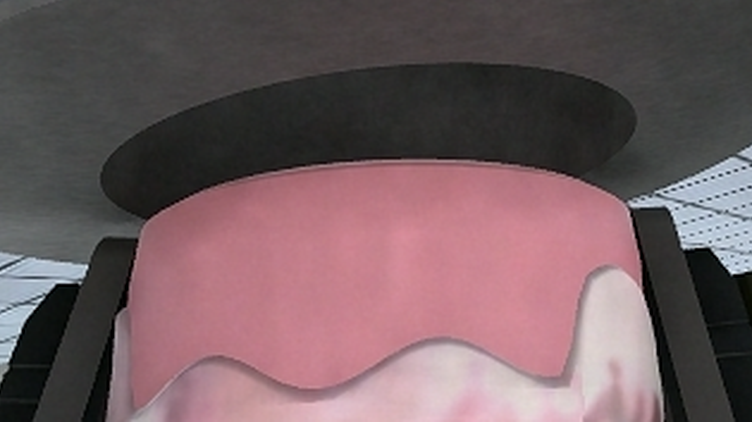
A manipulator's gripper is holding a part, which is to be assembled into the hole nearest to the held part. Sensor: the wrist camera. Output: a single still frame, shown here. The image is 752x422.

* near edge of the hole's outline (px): (369, 67)
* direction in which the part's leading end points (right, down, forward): [-0.07, -0.92, 0.39]
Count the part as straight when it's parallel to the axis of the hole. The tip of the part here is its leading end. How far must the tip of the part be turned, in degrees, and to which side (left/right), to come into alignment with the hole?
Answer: 5.1 degrees, left
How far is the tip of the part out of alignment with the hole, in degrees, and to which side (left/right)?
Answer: 5.1 degrees, right
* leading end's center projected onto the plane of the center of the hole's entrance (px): (388, 179)
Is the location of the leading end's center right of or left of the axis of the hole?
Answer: right
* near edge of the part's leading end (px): (386, 151)
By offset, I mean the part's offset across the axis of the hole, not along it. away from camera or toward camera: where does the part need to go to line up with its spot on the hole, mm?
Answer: toward camera, 5 mm
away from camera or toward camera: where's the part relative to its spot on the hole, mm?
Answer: away from camera, 5 mm
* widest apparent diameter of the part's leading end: 474 px
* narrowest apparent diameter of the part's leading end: 118 px
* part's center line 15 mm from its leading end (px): (395, 338)
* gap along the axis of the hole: 0.006 m
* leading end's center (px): (393, 224)
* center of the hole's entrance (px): (382, 170)
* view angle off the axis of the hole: 73.1°
